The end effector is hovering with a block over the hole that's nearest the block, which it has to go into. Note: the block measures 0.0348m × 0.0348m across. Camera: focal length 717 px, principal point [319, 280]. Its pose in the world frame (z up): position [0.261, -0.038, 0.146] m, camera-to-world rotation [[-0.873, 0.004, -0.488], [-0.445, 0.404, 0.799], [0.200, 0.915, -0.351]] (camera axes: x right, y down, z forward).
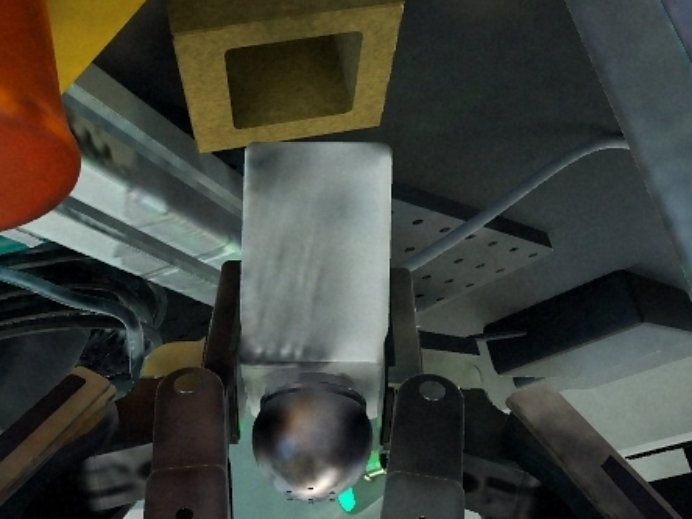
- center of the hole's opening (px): [294, 83]
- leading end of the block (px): [319, 188]
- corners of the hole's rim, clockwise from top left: [223, 49], [363, 29], [352, 112], [234, 130]
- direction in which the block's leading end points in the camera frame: [0.02, -0.83, 0.55]
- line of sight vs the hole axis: 54 degrees
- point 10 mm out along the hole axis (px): [301, 114]
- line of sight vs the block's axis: 49 degrees
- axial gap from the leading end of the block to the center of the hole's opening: 32.5 mm
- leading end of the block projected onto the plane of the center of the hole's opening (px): [295, 83]
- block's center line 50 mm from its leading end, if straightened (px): [362, 376]

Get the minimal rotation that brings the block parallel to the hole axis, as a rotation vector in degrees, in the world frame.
[-5, -17, 0]

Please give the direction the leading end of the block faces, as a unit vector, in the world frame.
[-0.29, 0.09, -0.95]

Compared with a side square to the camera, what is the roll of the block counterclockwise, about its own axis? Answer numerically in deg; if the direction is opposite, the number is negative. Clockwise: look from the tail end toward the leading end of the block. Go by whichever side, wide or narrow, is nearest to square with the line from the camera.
1

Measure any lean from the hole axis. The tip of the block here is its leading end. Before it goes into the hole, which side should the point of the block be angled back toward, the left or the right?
It should be angled back toward the left.

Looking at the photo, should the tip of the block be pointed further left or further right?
It should be pointed further left.

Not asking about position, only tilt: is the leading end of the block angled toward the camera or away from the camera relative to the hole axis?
away

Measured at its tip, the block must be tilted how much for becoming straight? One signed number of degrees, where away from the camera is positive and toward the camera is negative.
-14°
